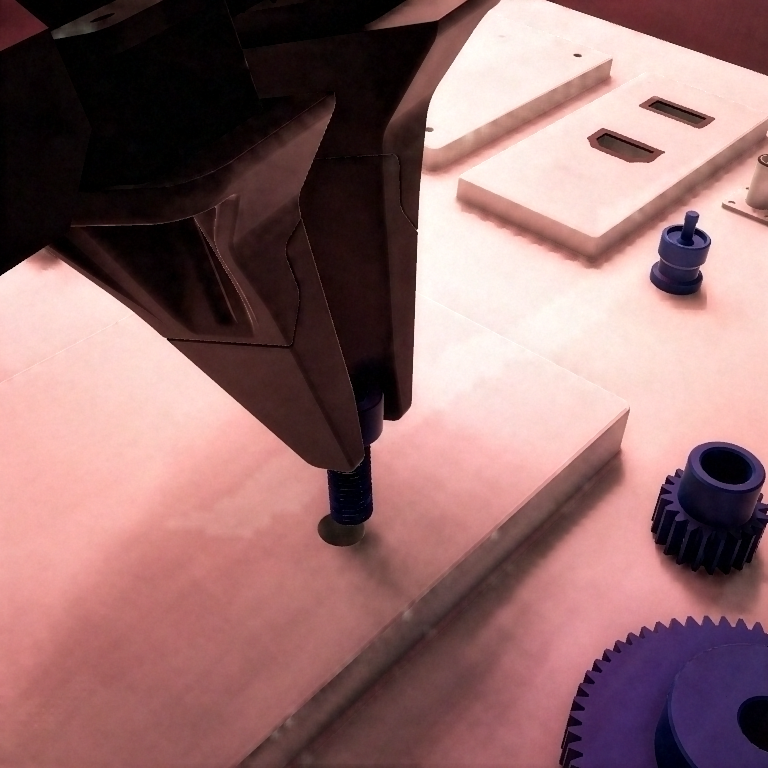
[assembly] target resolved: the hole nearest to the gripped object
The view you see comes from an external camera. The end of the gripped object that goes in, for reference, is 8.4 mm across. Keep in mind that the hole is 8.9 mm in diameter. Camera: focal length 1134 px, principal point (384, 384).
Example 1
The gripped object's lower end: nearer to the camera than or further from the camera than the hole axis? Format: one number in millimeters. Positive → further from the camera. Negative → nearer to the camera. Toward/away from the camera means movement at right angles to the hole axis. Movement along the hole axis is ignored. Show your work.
Leading end at (351, 512), hole at (341, 528)
Gap along the axis ≈ 2.9 mm
Pushed straight in, it lands at (351, 523)
Its miss has a component of 6.0 px further from the camera
Scale that way ≈ 3.73 px/mm
Offset = 6.0 / 3.73 = 1.6 mm
Answer: +1.6
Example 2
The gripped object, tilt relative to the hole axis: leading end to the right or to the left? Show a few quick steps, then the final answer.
Leading end at (351, 512)
10 mm back along its center line: (350, 472)
If it were straight, that would be at (354, 475)
The difference has a component of 3.7 px to the left
At about 5.32 px/mm, that's 3.7 / 5.32 = 0.7 mm
Its upper end leans asin(0.7 / 10) = 4° that way, so its leading end points to the right
Answer: Right
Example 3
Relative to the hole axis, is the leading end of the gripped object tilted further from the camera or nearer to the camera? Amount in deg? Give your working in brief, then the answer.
If it were straight, the gripped object would be seen about 45° from end-on
It's seen about 48° from end-on
Its upper end leans 48 - 45 = 3° further from the camera, so its leading end points nearer to the camera
Answer: Nearer, 3°
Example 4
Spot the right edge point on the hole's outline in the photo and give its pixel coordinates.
(364, 530)
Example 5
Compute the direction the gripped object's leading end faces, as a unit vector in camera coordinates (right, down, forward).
[0.00, 0.81, 0.58]
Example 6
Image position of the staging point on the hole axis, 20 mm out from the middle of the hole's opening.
(345, 452)
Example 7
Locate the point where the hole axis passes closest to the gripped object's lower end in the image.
(341, 518)
